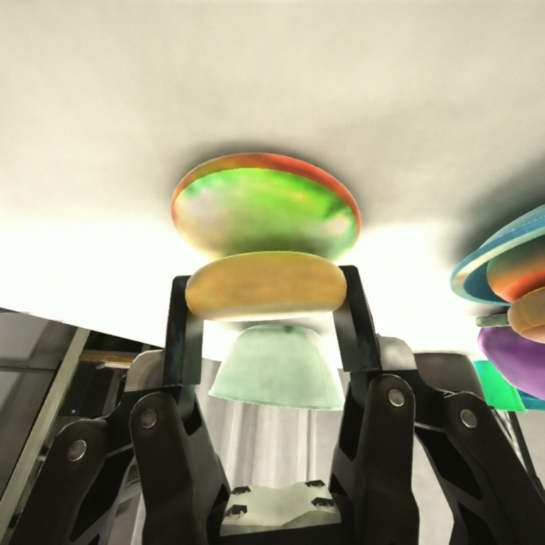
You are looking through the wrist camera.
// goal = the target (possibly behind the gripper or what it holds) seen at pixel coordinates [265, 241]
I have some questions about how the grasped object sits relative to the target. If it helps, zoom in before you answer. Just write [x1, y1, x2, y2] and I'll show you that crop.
[140, 60, 460, 380]
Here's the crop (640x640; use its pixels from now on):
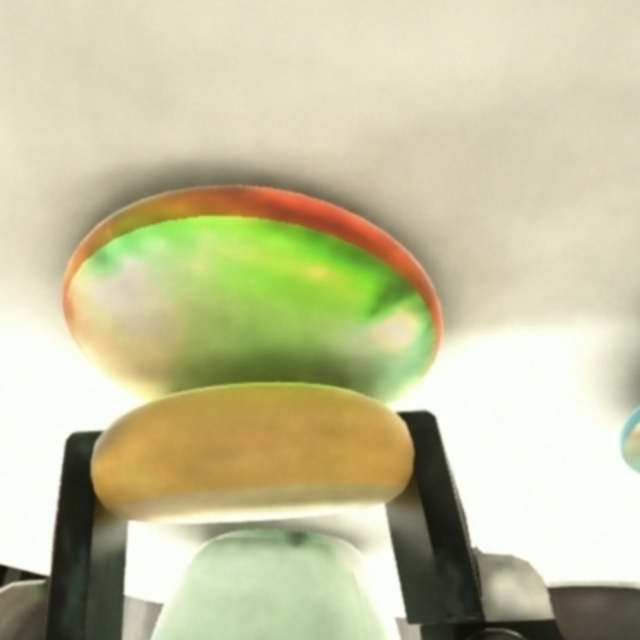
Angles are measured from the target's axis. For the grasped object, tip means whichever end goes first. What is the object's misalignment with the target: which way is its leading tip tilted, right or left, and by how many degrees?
Left, 9 degrees
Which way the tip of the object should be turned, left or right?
It should be turned to the right.
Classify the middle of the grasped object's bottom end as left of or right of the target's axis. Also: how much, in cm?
right, 0.15 cm
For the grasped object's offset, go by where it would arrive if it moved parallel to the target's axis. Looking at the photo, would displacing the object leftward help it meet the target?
Yes
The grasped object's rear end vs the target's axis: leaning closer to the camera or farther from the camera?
farther
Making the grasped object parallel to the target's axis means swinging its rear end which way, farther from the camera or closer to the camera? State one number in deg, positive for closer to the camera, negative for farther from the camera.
12
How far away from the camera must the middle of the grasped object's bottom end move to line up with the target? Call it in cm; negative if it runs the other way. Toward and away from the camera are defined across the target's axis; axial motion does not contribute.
-0.64
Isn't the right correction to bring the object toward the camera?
Yes
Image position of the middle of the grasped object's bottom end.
(252, 421)
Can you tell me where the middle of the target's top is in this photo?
(251, 363)
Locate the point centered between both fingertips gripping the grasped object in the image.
(253, 423)
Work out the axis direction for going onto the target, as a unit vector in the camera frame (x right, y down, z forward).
[0.07, -0.90, 0.43]
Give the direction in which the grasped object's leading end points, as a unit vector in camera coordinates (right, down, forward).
[-0.07, -0.97, 0.23]
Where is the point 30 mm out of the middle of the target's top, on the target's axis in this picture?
(237, 507)
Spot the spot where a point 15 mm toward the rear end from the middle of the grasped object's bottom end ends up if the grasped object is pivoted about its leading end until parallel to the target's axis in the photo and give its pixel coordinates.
(246, 491)
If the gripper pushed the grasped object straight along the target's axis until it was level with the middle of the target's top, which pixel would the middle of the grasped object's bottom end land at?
(256, 380)
